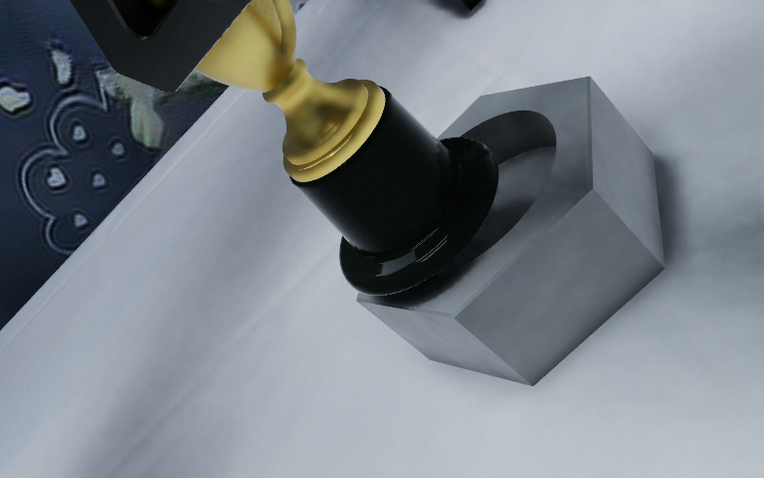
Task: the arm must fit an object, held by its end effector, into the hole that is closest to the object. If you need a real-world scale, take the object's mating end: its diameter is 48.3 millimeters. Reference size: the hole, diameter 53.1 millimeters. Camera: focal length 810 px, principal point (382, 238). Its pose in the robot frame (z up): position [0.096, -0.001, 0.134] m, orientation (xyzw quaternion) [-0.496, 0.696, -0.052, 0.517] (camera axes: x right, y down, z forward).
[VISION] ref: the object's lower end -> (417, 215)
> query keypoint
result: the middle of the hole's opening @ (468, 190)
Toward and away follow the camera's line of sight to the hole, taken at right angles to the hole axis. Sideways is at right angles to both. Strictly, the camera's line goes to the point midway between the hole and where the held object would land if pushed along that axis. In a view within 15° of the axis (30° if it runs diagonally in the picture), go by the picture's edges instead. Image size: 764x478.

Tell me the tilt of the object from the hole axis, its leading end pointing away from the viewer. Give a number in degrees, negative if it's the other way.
3

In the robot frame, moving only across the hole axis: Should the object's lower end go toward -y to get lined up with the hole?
yes

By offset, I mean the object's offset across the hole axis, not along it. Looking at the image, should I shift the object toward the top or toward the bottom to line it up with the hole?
Shift it toward the top of the image.

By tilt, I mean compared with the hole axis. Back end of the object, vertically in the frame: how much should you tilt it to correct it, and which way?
2°, down

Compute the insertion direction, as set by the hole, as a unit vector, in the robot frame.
[0.00, 0.00, -1.00]

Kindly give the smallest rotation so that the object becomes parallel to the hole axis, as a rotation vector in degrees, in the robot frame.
[-4, 2, 0]

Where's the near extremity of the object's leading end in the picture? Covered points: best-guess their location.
(456, 257)

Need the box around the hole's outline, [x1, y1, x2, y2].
[390, 110, 556, 276]

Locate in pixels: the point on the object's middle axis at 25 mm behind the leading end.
(353, 151)

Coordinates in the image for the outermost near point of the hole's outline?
(512, 228)

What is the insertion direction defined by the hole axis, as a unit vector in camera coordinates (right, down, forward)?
[0.67, 0.58, 0.46]

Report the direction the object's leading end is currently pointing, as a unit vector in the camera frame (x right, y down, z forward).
[0.62, 0.59, 0.52]

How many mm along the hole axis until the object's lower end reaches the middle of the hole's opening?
6.9 mm

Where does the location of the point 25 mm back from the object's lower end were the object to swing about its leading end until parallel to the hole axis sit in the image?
(349, 152)

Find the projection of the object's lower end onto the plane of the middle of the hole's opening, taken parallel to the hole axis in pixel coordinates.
(435, 232)
